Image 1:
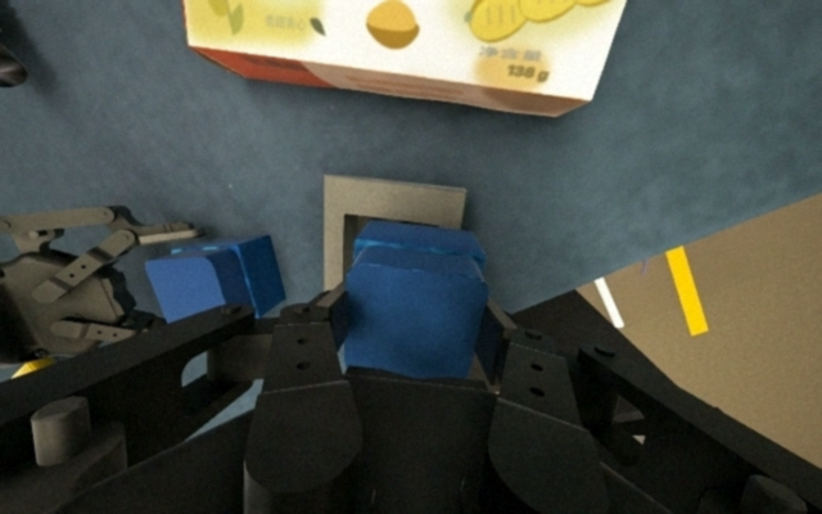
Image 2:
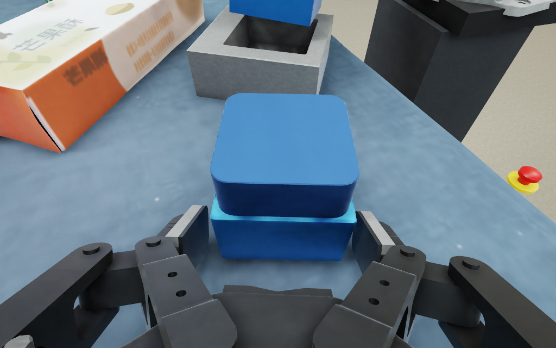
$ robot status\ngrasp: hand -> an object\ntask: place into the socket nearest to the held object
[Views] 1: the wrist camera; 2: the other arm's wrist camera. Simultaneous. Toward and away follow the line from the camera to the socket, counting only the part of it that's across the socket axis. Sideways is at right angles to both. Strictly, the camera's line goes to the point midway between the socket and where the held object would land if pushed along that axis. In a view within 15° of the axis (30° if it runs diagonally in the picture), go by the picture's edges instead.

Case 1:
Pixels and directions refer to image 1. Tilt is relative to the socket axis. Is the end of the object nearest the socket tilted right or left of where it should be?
left
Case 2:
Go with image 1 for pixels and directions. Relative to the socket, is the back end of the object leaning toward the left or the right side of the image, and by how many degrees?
Toward the right side, 8 degrees
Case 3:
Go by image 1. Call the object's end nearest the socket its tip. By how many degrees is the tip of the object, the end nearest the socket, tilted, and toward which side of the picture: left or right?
8° to the left
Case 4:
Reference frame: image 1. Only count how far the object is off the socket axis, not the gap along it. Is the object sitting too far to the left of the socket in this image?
No
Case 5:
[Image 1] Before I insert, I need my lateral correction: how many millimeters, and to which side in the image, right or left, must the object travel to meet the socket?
19.0 mm, left
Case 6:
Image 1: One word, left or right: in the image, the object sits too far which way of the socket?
right
